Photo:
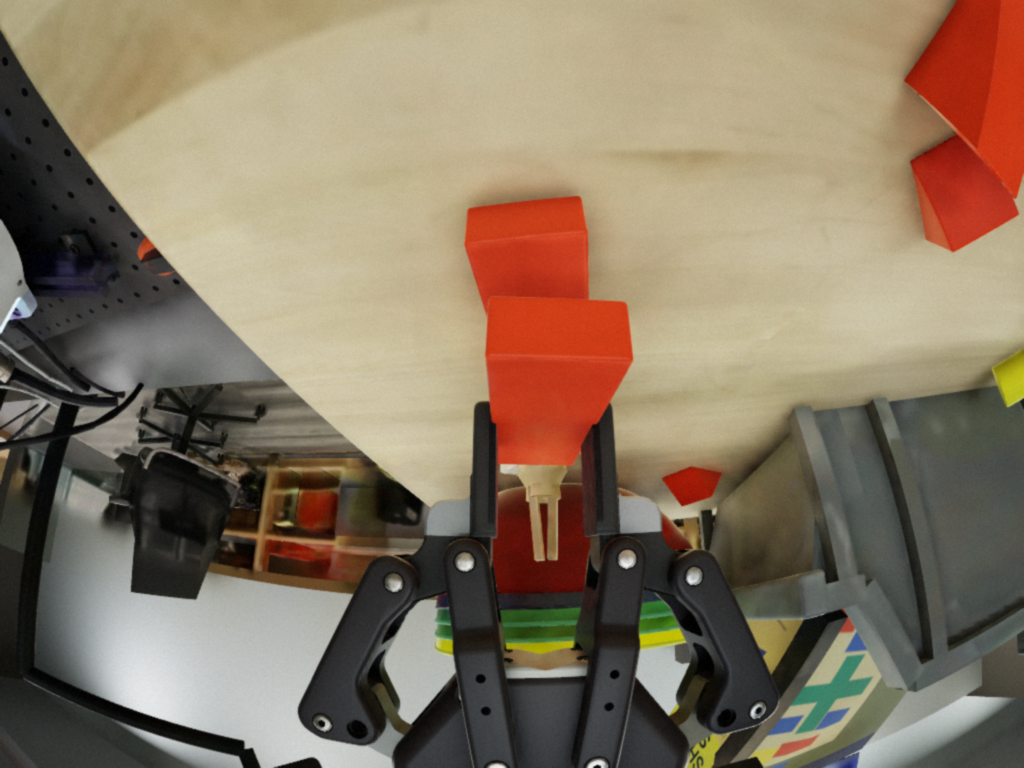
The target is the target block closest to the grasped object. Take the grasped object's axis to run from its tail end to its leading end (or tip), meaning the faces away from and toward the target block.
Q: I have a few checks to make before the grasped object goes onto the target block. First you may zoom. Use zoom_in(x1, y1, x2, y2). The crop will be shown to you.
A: zoom_in(350, 80, 760, 490)
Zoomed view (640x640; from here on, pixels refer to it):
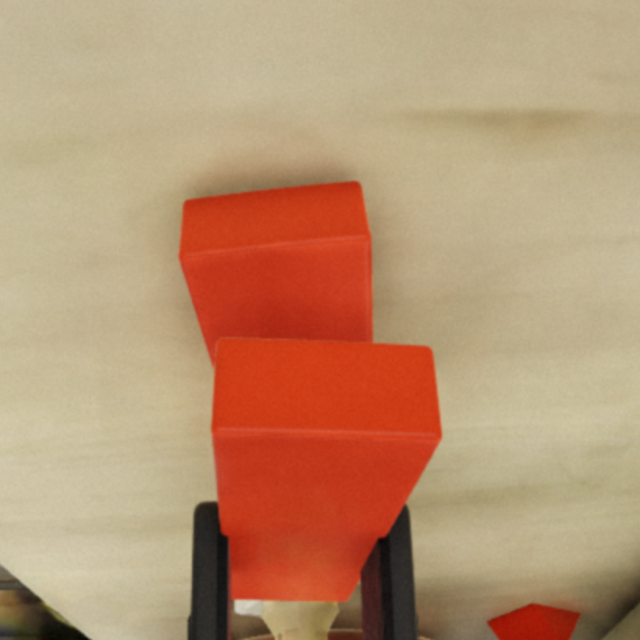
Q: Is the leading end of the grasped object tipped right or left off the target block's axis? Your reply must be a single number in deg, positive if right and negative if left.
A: 2
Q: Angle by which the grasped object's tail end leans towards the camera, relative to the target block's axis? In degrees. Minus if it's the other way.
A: -5
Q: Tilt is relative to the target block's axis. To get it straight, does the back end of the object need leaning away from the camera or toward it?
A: Toward the camera
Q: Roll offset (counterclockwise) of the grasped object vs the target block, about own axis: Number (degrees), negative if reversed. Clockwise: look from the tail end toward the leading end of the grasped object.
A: -9
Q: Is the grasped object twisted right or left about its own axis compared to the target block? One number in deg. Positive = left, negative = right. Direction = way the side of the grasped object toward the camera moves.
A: -9
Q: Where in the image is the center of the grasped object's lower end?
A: (302, 472)
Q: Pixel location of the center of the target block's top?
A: (300, 411)
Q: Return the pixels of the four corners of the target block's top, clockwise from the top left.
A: (173, 255), (374, 234), (374, 505), (256, 513)
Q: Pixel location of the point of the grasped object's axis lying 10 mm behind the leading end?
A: (302, 522)
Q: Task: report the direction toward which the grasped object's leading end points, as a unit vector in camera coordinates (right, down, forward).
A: [0.02, -0.92, 0.40]
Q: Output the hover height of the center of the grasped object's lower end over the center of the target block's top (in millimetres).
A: 13.5 mm
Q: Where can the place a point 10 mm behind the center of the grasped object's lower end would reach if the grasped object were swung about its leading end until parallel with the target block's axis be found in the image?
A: (304, 520)
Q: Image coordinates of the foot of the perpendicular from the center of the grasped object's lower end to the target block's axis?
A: (303, 470)
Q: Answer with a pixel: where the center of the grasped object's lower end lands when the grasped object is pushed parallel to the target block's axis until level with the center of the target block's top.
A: (299, 412)
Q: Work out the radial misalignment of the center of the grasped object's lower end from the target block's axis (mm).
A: 0.5 mm
